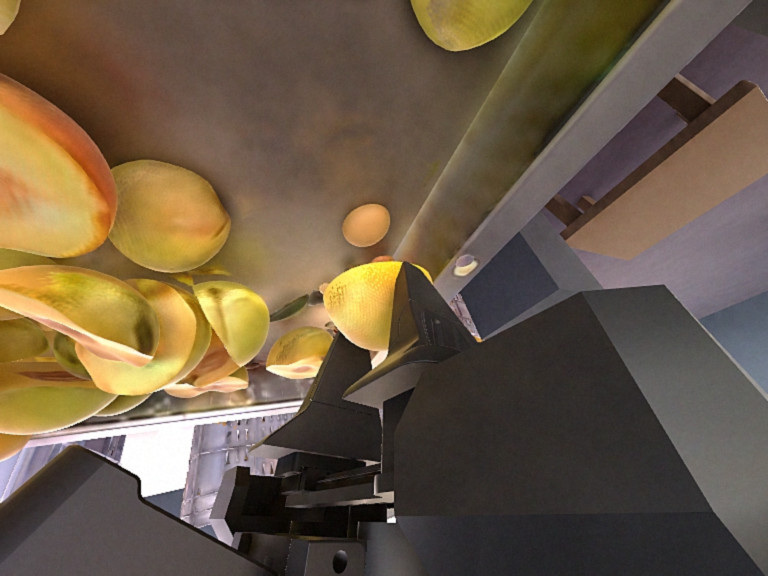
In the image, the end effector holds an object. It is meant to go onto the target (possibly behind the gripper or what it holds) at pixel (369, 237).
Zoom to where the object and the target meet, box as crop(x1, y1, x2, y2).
crop(300, 200, 460, 360)
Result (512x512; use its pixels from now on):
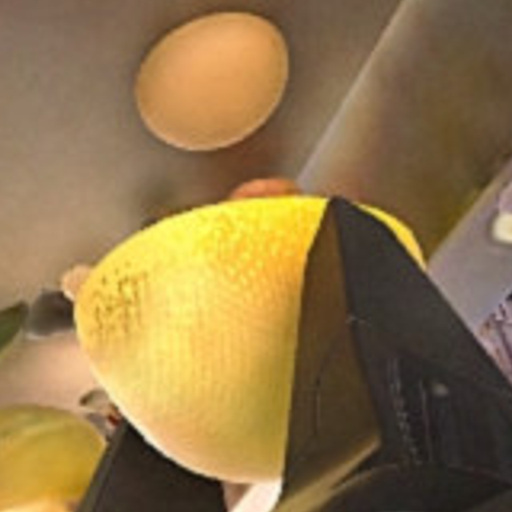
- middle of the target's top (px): (222, 120)
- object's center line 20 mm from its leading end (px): (287, 405)
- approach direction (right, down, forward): [-0.22, -0.81, 0.54]
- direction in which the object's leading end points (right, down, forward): [-0.24, -0.84, 0.49]
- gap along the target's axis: 4.16 cm
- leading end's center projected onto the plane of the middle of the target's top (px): (211, 119)

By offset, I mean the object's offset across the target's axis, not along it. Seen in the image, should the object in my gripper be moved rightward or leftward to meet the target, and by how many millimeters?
Rightward, 2.1 mm

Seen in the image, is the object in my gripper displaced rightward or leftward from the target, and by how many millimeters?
Leftward, 2.1 mm

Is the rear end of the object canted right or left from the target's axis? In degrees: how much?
right, 0.5 deg

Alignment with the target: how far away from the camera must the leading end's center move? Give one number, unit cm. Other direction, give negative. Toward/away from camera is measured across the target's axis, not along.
0.13

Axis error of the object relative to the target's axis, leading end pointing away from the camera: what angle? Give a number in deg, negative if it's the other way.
-3.8
